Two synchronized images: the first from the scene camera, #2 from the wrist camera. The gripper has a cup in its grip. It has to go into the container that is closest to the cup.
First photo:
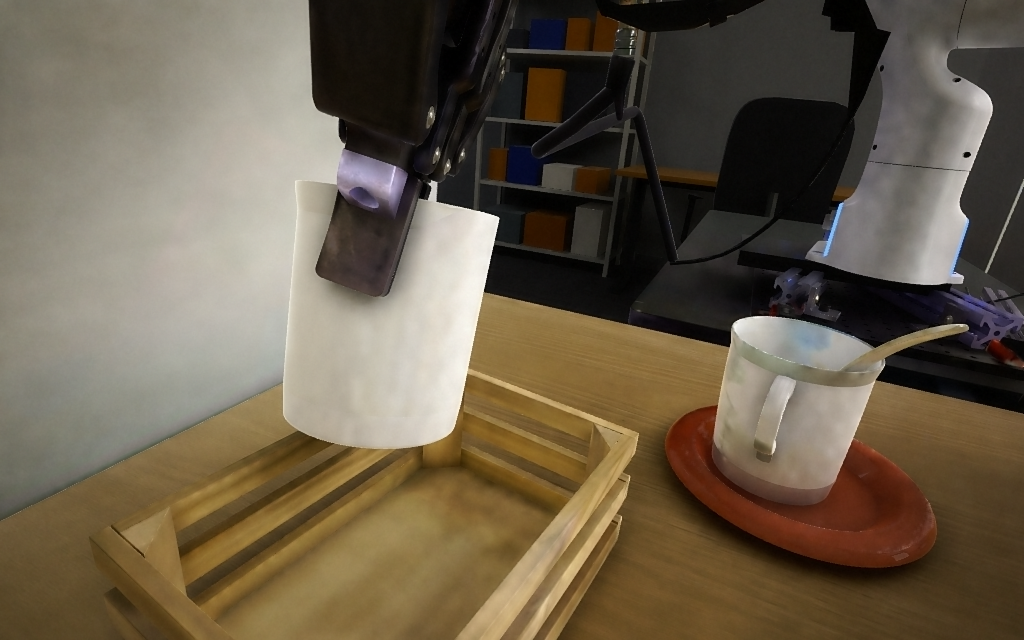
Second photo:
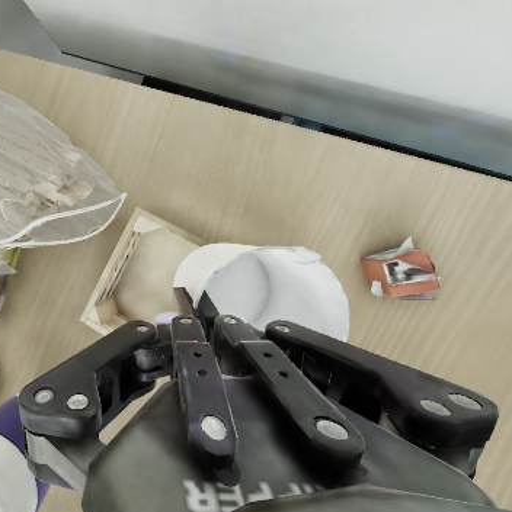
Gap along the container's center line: 10.9 mm
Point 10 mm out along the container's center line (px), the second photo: [191, 316]

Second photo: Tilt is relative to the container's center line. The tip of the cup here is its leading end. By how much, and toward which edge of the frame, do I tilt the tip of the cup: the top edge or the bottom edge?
4° toward the bottom edge

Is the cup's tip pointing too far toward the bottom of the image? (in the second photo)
No
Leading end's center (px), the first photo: [372, 414]
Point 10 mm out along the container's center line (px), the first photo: [420, 450]
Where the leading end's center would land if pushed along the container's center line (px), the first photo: [373, 438]

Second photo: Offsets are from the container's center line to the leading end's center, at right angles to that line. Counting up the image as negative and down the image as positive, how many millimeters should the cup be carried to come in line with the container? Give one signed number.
+23.3 mm
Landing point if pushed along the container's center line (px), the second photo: [216, 284]
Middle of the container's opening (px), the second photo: [191, 313]
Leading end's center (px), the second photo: [217, 286]

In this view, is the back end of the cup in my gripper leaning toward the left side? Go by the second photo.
No
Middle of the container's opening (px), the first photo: [419, 474]
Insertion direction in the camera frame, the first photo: [-0.08, 0.93, 0.35]

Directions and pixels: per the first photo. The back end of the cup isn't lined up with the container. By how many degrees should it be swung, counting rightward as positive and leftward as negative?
-8°

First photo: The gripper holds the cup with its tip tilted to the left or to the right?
The tip is tilted to the left.
